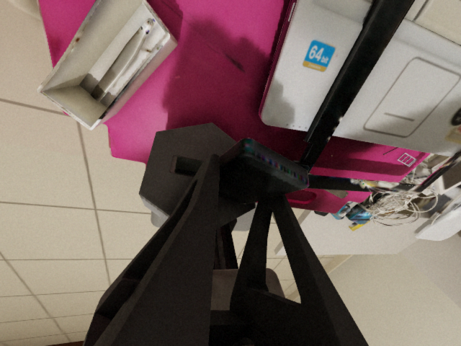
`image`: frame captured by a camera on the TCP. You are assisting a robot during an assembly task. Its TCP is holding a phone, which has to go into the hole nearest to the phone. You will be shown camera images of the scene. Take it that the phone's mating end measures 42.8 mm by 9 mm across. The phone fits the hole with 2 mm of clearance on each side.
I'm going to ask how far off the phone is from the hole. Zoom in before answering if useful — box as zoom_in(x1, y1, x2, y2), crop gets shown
zoom_in(140, 110, 330, 300)
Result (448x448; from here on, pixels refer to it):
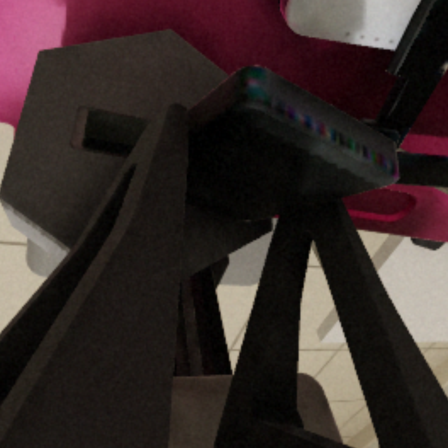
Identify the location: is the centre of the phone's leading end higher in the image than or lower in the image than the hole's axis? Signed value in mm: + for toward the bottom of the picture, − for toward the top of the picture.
17.1
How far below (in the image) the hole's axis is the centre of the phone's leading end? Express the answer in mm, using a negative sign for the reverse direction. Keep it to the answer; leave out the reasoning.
17.1
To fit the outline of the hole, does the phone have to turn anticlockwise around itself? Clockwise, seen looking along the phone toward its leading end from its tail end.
Yes
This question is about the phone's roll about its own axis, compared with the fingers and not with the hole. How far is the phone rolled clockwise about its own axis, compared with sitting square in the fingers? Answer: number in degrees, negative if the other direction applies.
-2
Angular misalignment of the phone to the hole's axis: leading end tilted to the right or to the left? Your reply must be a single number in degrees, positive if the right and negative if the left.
-11
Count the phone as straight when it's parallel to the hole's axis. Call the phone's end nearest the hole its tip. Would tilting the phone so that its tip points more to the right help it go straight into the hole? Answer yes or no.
yes
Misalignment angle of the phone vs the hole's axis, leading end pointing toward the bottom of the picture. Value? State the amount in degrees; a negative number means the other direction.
-1
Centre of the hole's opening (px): (159, 142)
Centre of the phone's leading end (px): (194, 192)
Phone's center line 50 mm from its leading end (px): (319, 133)
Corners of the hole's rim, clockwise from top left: (88, 109), (226, 137), (225, 172), (81, 147)
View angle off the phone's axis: 33 deg
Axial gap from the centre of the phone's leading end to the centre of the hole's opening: 5.2 mm
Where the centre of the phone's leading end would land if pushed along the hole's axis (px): (188, 196)
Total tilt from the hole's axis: 11 deg
